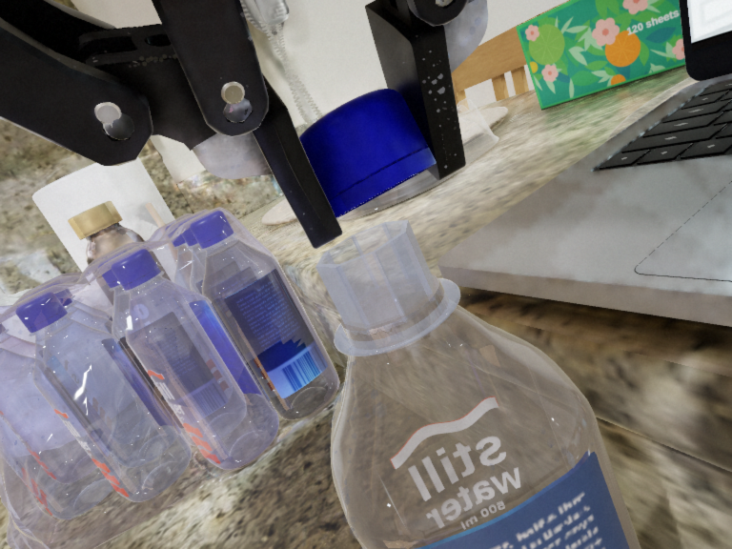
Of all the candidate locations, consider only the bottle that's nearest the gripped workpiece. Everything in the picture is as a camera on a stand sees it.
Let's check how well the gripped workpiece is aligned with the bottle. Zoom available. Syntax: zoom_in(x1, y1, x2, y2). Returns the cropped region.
zoom_in(280, 50, 540, 310)
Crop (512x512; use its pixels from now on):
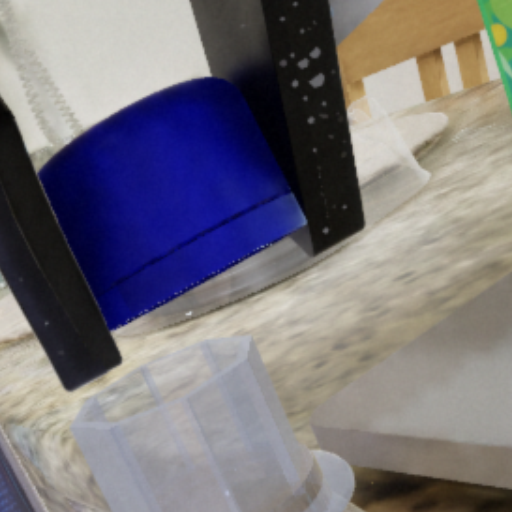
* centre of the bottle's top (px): (161, 380)
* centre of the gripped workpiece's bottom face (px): (202, 281)
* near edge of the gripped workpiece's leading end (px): (204, 277)
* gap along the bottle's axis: 7 mm
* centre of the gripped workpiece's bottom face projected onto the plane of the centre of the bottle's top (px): (224, 330)

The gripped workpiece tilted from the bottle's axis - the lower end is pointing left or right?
right

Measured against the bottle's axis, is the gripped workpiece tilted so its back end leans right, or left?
left

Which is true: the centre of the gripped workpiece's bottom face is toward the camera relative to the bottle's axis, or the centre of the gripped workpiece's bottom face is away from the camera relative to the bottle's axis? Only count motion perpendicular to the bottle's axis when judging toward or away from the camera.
away

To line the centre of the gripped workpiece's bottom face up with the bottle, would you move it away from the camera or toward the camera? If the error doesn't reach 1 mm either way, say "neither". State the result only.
toward

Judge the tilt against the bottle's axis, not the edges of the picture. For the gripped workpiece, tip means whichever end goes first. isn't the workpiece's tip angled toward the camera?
yes
